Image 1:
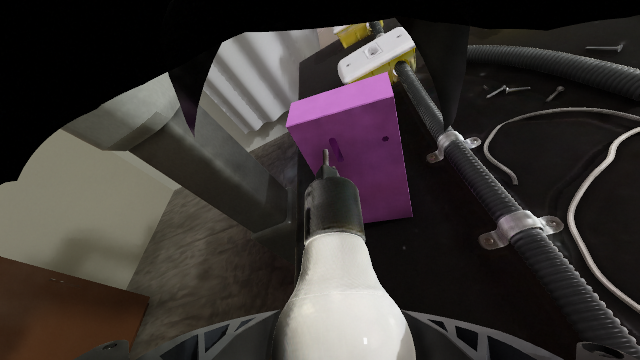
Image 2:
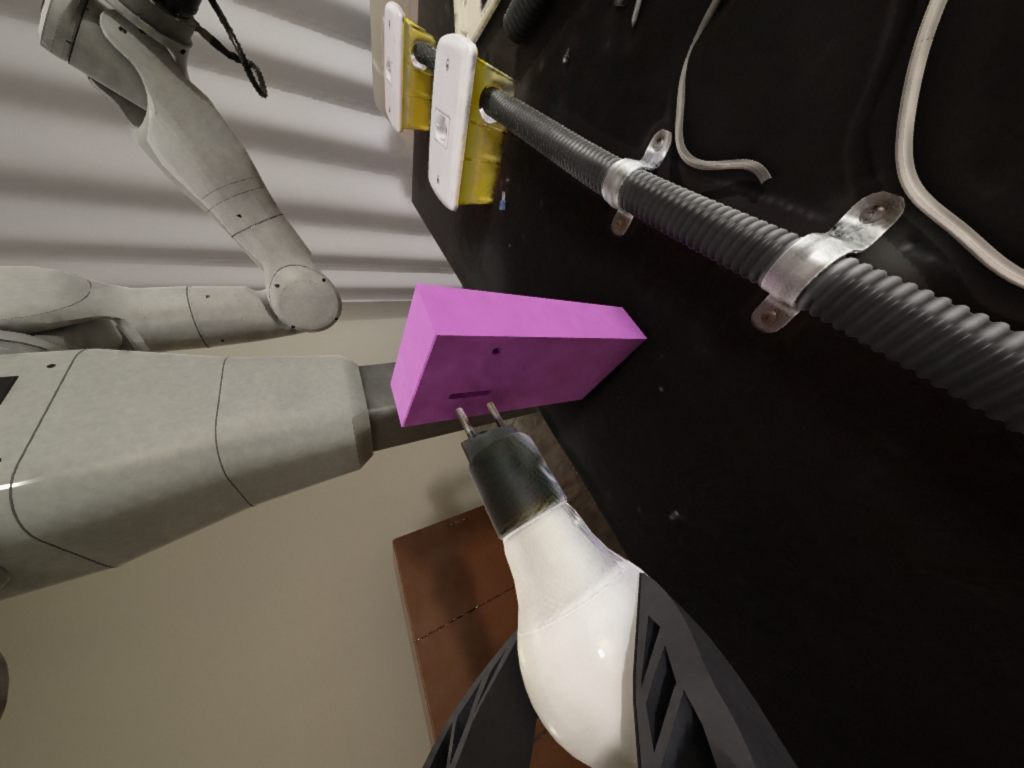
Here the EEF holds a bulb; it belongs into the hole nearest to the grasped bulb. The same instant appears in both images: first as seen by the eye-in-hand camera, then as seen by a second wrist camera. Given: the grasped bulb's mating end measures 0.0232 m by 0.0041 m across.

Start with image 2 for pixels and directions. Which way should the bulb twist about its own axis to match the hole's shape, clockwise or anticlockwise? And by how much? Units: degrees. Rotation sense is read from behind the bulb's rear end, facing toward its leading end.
2° anticlockwise
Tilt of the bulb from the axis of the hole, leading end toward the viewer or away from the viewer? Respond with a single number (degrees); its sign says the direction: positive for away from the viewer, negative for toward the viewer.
1
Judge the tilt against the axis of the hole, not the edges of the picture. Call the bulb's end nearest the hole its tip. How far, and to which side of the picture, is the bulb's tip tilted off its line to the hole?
5° to the left
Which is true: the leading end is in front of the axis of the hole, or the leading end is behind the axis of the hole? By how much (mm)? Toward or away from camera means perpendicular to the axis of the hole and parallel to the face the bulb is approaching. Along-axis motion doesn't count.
7 mm behind
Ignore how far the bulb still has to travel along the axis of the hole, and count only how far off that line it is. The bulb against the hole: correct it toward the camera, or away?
toward the camera
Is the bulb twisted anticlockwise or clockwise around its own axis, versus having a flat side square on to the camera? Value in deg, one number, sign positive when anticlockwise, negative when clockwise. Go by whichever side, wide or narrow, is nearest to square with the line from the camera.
-35
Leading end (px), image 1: (329, 159)
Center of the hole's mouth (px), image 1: (336, 150)
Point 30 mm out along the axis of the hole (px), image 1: (336, 183)
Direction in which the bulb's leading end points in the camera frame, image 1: [-0.03, -0.79, 0.61]
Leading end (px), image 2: (474, 406)
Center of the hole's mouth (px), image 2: (470, 394)
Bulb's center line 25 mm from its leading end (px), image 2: (495, 446)
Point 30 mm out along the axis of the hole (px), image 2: (491, 447)
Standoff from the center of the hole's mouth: 3 mm
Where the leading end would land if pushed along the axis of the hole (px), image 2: (472, 400)
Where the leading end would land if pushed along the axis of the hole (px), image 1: (329, 155)
